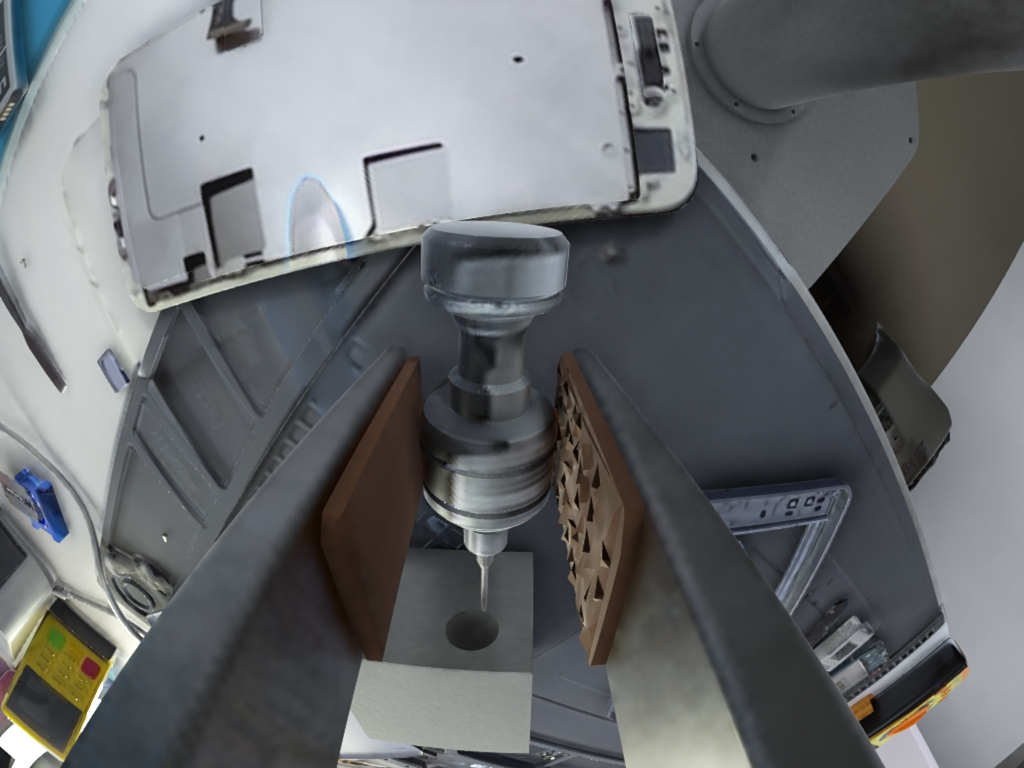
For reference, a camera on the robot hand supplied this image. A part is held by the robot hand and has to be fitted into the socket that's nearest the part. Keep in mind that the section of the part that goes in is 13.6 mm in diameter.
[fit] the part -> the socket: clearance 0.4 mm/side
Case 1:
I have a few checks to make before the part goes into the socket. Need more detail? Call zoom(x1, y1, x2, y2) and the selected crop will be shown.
zoom(370, 488, 650, 768)
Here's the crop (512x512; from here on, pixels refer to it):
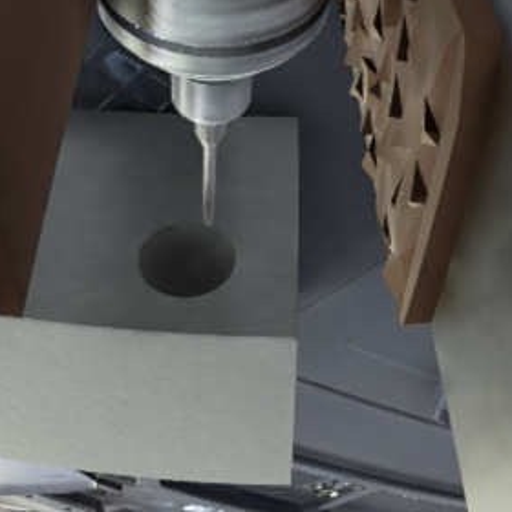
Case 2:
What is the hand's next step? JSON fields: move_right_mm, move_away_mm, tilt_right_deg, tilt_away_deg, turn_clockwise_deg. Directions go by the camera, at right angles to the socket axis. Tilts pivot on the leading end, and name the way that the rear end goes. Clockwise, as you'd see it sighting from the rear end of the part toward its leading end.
{"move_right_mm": -3.6, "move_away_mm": -1.2, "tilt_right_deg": -3, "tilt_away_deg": 4, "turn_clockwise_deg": 0}
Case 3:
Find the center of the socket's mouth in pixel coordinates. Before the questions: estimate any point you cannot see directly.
x=186, y=258
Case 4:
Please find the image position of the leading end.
x=208, y=224
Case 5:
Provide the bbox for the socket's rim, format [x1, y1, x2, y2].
[137, 222, 235, 297]
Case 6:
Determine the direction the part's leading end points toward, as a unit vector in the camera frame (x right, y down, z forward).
[-0.06, 0.89, 0.45]
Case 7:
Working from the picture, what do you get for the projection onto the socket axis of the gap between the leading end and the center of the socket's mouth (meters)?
0.0063 m
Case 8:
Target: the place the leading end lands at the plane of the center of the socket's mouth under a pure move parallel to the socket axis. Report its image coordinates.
x=210, y=250
